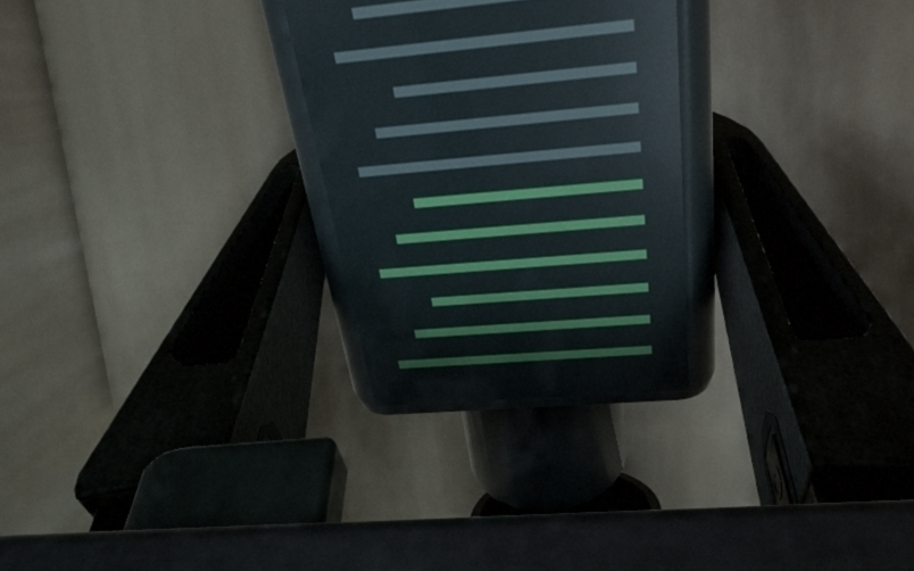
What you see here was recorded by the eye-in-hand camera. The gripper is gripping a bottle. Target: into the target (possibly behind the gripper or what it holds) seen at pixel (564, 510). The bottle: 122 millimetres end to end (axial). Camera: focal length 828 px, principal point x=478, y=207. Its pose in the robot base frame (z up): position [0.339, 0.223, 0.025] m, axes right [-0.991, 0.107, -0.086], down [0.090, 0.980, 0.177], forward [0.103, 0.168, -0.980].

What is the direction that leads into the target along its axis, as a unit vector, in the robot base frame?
[-0.01, 1.00, 0.00]

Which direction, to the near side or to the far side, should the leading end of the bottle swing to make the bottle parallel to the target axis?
Near side

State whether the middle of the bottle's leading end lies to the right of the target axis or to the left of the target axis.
Left

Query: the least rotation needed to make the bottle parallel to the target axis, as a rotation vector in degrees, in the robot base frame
[15, 0, 0]

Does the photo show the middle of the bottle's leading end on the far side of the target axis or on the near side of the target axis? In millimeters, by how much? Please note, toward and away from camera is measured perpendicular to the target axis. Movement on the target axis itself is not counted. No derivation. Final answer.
Far side, 8.6 mm
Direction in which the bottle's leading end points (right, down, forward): [0.13, 0.90, 0.42]
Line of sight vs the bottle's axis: 49 degrees
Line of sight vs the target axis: 60 degrees
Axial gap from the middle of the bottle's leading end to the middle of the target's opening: 7.7 mm
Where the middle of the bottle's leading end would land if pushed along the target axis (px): x=551, y=488
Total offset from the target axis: 8.8 mm
